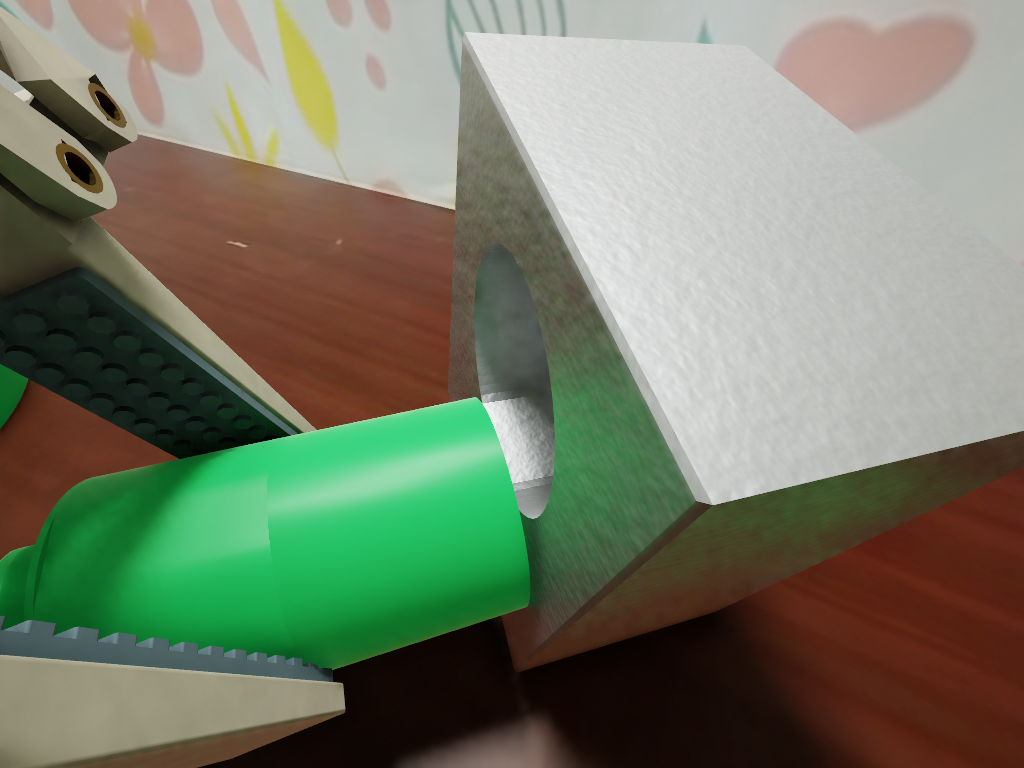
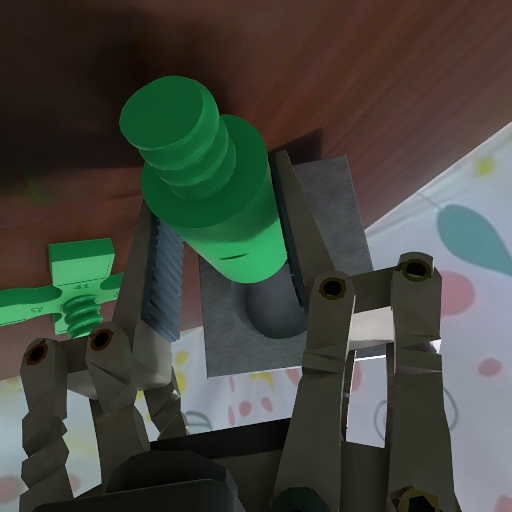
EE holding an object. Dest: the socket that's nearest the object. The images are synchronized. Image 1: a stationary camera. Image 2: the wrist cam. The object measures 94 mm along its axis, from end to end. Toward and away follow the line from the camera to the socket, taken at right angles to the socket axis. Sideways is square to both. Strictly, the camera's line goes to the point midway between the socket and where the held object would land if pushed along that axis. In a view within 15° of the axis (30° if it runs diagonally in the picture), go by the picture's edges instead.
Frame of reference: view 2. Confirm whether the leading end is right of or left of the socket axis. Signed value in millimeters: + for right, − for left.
-1.0

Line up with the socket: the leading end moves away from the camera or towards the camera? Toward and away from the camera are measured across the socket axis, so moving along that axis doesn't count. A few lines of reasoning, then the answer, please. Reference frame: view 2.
View 2: leading end at (249, 242), socket at (278, 288)
View 1: leading end at (495, 498), socket at (505, 382)
Let g be the gap along the axis, d the offset away from view 2's camera, and s the offset to the right in view 2
s ≈ -1.0 mm
In view 2 it looks 26.9 mm out along the axis: 0.21 g + 0.98 d + 0.01 s = 26.9
In view 1 it looks 5.3 mm out along the axis: 0.97 g + 0.14 d + 0.2 s = 5.3
Solving: g = 1.8 mm, d = 27.1 mm
Answer: Towards

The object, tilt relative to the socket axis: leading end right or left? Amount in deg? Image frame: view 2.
1 degree right

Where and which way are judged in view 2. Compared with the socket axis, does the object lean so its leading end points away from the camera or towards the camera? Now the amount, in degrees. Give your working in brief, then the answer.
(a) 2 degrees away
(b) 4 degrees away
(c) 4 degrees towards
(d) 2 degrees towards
If it were straight, the object would be seen about 21° from end-on
It's seen about 25° from end-on
Its tail end leans 25 - 21 = 4° away from the camera, so its leading end points towards the camera
Answer: c

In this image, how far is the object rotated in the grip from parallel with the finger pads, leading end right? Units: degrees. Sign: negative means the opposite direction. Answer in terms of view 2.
0

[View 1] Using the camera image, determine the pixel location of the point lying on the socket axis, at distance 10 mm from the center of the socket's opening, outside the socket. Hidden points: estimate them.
(448, 390)

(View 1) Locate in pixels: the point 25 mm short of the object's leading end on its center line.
(369, 531)

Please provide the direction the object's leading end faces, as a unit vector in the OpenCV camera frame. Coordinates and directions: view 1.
[0.95, -0.20, 0.24]

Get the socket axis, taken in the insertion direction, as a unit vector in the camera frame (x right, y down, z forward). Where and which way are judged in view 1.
[0.96, -0.14, 0.26]

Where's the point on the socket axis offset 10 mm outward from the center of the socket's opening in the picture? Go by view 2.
(275, 284)

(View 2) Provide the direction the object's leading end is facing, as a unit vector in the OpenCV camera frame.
[0.21, 0.32, 0.92]

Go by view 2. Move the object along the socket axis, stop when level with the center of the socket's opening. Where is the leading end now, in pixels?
(250, 243)

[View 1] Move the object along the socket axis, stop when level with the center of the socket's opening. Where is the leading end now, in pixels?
(504, 496)
